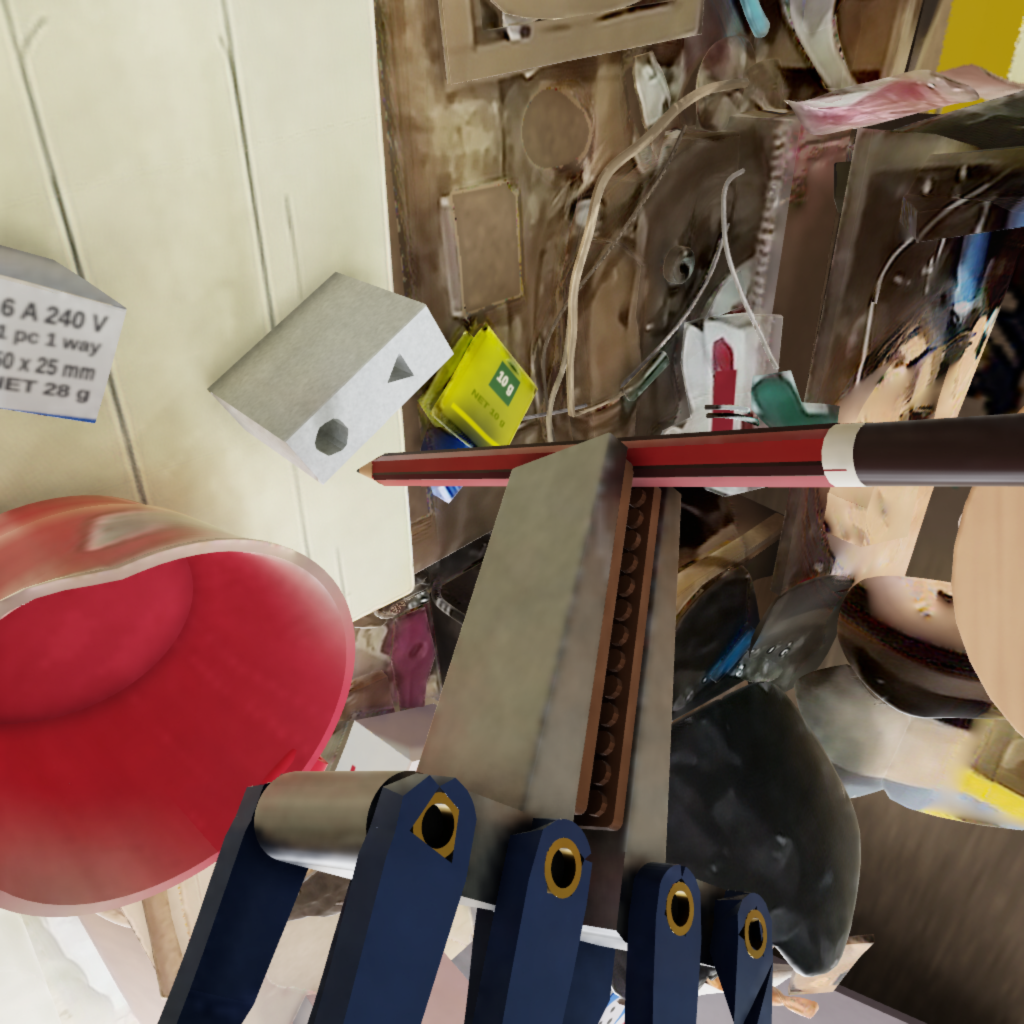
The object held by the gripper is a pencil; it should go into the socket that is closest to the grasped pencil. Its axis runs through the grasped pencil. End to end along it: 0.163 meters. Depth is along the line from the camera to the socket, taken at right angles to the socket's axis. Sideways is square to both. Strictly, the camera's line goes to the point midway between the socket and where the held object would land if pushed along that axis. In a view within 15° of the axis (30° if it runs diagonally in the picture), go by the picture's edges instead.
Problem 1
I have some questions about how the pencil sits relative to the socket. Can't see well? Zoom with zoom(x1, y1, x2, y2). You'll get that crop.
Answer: zoom(290, 380, 440, 530)
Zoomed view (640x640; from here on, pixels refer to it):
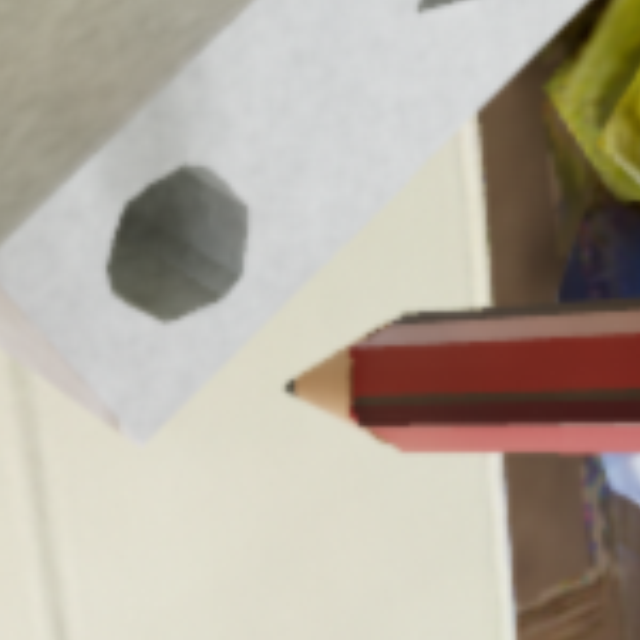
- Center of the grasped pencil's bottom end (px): (287, 387)
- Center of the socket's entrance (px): (180, 245)
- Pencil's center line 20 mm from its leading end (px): (443, 382)
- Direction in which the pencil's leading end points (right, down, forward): [-0.61, -0.03, 0.80]
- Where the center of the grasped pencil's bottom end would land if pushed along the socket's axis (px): (144, 294)
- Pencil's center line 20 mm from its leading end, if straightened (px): (473, 508)

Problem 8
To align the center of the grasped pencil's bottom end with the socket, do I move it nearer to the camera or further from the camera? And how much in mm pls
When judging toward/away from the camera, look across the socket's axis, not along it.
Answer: 0.3 mm further

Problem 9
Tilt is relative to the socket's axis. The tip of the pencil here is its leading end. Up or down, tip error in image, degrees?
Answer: Down 15°

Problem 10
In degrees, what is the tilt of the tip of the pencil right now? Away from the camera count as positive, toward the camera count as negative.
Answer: +18°

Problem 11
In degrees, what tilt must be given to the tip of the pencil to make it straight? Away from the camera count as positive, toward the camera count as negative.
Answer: -18°
